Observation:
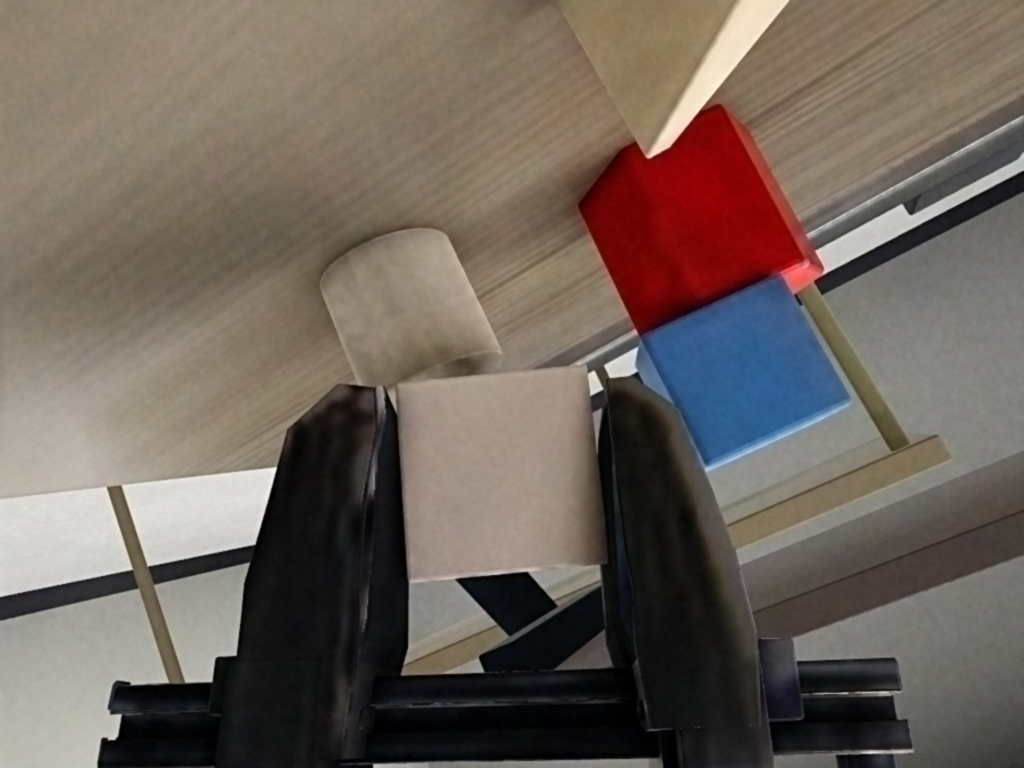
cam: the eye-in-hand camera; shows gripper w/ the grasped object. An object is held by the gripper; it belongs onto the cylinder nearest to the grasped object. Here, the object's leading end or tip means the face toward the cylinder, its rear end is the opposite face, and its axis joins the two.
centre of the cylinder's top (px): [438, 386]
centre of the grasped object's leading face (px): [499, 411]
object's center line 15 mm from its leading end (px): [507, 492]
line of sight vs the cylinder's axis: 76°
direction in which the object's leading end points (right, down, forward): [-0.09, -0.97, 0.22]
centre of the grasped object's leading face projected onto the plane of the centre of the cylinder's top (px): [472, 349]

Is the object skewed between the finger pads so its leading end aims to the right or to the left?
left

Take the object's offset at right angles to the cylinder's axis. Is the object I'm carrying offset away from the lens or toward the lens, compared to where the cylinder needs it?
It's offset toward the lens.

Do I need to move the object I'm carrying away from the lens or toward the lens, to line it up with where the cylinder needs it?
I need to move it away from the lens.

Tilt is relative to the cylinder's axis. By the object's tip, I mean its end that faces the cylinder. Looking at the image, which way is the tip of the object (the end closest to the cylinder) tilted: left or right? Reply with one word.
right

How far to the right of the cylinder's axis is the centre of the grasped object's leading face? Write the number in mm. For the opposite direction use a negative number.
9.0

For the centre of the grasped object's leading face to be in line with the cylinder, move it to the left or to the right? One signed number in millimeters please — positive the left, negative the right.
9.0

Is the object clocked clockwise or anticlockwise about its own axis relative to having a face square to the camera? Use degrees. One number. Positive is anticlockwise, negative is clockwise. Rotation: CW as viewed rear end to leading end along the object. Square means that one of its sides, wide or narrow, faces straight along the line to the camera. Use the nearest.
1
